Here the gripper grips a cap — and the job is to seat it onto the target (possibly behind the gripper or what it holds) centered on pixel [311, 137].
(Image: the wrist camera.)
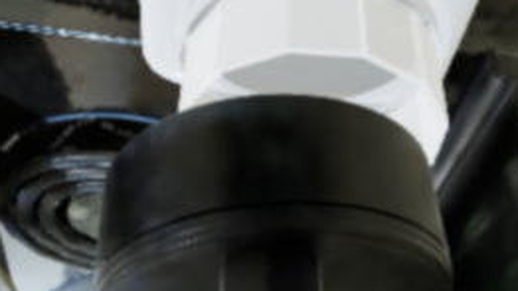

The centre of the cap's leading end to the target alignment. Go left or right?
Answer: right
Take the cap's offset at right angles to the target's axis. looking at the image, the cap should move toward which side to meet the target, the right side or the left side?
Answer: the right side
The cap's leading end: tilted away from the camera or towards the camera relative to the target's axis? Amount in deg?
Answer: towards, 1°
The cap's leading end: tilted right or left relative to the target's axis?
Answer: left
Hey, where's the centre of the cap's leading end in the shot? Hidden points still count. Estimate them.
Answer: (268, 189)
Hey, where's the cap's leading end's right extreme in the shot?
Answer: (427, 179)
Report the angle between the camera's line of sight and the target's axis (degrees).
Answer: 55°
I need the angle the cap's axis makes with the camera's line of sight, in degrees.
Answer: 60°
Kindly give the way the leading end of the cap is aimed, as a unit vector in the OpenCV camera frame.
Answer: [-0.06, -0.75, 0.66]
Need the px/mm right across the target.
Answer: 5.5
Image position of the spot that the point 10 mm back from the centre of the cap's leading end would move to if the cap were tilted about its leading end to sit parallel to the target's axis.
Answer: (266, 242)
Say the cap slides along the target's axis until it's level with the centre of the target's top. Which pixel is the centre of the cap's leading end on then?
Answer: (269, 136)
